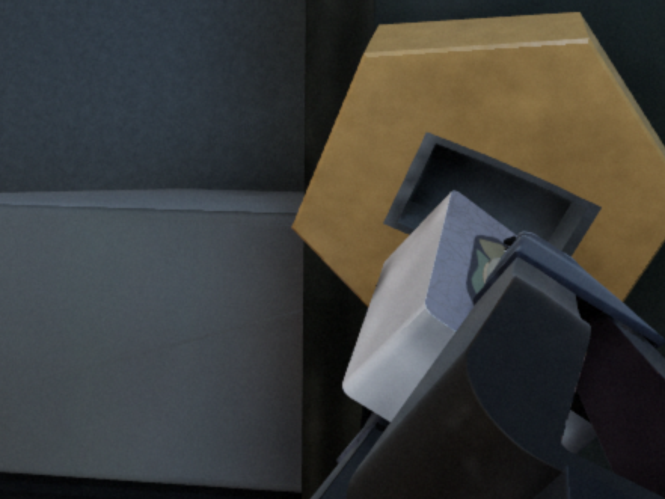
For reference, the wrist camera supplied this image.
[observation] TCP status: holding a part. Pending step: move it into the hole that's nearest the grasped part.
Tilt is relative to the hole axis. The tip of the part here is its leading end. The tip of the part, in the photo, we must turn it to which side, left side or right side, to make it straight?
left
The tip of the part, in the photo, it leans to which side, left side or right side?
right
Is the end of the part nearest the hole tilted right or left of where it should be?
right
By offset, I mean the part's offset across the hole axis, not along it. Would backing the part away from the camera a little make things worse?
No
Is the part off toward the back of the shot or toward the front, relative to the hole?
Toward the front
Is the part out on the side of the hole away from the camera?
No
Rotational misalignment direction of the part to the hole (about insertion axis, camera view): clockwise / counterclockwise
clockwise
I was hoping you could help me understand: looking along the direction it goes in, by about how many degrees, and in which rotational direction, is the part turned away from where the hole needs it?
15° clockwise
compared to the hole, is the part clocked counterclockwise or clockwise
clockwise
